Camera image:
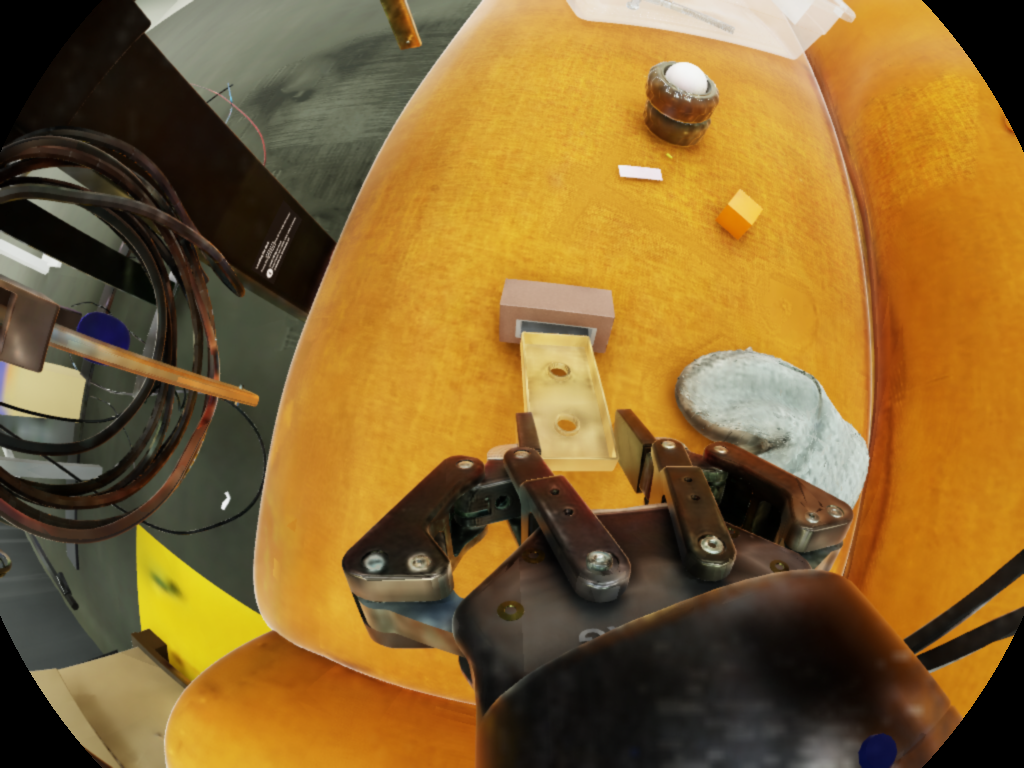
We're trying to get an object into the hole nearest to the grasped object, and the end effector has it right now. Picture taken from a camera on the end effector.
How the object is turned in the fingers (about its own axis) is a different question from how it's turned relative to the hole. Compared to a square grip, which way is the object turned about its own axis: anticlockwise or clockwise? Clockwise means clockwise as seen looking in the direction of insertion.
clockwise
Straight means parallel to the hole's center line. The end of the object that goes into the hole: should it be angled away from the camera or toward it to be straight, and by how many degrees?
Toward the camera, 3.8°
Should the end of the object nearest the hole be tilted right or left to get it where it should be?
right
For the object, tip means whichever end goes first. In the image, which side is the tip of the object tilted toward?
Left
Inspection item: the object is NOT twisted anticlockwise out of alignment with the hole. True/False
True
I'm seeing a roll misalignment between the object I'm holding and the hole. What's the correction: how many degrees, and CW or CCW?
2.5° CCW
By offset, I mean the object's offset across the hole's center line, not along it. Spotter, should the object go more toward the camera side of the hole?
No
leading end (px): (554, 339)
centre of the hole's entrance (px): (555, 332)
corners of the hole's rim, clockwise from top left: (520, 320), (592, 328), (589, 344), (519, 336)
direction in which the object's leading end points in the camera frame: [-0.02, -0.70, 0.71]
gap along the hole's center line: 8.3 mm
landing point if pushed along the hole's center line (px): (555, 330)
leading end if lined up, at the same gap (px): (555, 341)
